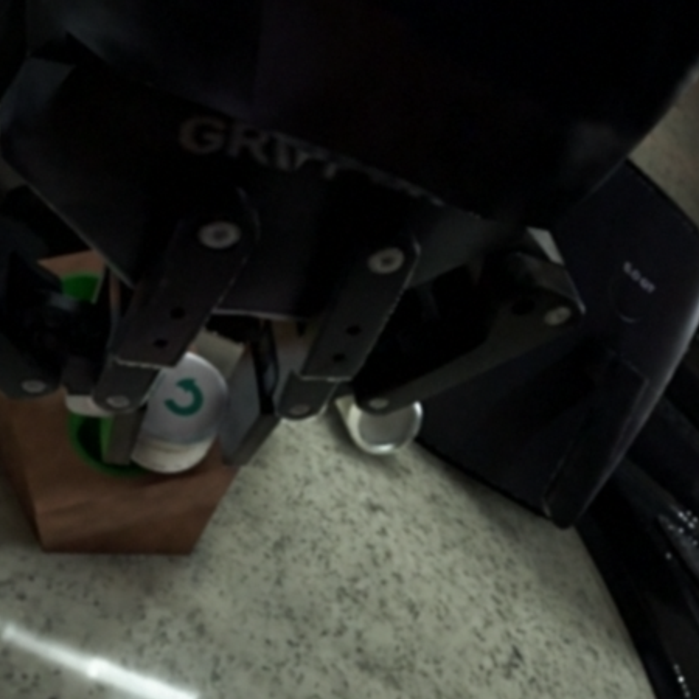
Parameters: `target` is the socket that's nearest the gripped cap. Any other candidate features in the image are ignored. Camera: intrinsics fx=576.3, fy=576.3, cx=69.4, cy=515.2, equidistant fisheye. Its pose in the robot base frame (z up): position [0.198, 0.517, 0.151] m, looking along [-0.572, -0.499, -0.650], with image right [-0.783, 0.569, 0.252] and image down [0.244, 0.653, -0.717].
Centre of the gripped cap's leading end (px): (164,426)
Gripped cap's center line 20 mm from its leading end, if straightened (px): (172,393)
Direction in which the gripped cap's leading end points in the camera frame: [-0.02, 0.23, 0.97]
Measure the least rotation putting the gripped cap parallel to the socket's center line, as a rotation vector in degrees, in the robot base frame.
[5, -1, -3]
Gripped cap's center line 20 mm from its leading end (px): (175,399)
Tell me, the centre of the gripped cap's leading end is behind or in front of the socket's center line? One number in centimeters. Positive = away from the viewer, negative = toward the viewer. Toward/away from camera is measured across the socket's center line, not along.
-0.16
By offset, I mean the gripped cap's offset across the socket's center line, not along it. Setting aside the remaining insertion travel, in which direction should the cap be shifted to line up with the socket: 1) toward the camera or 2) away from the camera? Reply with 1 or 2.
2
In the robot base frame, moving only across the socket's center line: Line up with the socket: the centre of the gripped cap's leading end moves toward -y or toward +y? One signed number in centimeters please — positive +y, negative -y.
-0.99
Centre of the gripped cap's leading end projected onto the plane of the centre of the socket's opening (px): (161,436)
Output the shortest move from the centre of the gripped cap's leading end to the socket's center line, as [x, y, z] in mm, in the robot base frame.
[7.2, -9.9, -1.3]
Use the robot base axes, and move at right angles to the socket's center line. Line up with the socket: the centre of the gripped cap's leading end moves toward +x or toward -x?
+x
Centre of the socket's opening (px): (124,425)
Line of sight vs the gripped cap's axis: 24°
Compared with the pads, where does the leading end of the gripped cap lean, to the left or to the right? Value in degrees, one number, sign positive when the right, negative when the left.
0
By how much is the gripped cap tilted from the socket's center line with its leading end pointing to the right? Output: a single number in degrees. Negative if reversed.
-4
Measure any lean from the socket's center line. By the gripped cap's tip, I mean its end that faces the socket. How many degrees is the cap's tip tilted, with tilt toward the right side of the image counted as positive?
-4°
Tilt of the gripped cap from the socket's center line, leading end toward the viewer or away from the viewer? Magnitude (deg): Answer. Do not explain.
Away, 5°
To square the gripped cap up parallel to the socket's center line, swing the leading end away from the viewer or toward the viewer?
Toward
